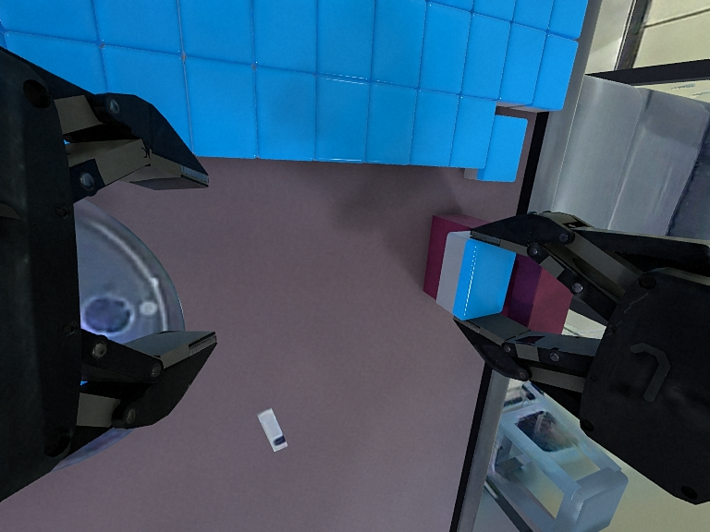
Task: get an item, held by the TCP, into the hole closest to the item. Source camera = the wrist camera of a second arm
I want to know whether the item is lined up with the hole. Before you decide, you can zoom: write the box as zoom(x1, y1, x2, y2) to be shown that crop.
zoom(410, 150, 640, 380)
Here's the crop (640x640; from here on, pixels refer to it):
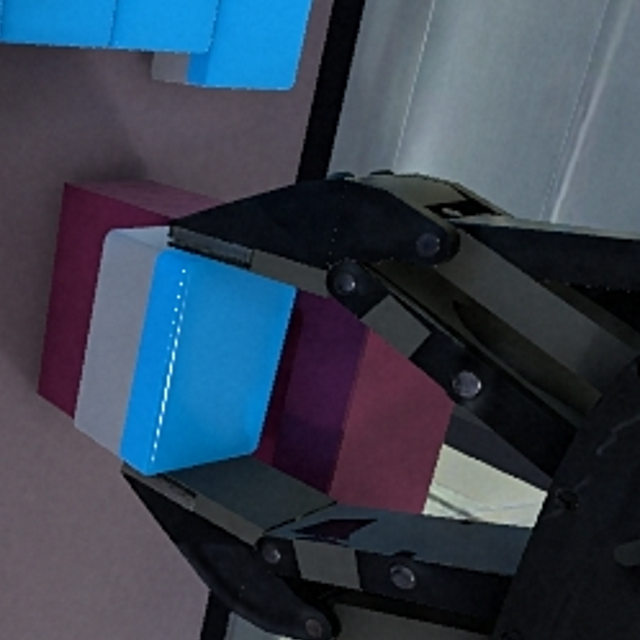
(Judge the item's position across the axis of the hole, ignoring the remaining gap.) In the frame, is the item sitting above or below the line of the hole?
Above
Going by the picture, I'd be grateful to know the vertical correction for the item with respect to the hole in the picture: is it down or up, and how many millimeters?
Down, 13.7 mm
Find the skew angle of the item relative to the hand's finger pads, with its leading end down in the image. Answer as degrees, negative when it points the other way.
-0.3
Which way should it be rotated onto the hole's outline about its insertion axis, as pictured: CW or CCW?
CCW
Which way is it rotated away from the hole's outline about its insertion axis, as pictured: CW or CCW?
CW
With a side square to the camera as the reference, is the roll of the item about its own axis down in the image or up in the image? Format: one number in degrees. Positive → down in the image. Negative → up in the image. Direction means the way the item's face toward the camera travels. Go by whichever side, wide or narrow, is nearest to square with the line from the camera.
27.2
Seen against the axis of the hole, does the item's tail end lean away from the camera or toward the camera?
Toward
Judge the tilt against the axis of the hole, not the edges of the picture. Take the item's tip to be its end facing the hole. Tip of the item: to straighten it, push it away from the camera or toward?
Toward
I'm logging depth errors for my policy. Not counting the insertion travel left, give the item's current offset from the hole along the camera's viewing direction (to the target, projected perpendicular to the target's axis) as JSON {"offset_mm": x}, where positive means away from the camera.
{"offset_mm": -12.1}
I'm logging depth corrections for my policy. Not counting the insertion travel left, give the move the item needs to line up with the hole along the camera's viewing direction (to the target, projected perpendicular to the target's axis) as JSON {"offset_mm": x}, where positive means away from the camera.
{"offset_mm": 12.1}
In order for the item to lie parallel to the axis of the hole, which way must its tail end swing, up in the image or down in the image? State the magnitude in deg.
Up, 1.3 degrees
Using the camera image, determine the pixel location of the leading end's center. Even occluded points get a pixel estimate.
(238, 336)
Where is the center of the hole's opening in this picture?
(239, 391)
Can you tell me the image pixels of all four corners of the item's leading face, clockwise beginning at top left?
(218, 222), (308, 252), (258, 453), (179, 407)
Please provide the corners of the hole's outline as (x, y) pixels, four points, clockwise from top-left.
(217, 277), (305, 311), (261, 508), (183, 458)
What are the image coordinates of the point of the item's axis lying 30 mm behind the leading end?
(144, 349)
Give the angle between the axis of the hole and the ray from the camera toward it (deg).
45.9 degrees
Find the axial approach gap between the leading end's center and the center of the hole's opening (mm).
9.3 mm
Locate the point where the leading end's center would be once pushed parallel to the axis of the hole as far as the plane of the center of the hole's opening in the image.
(266, 333)
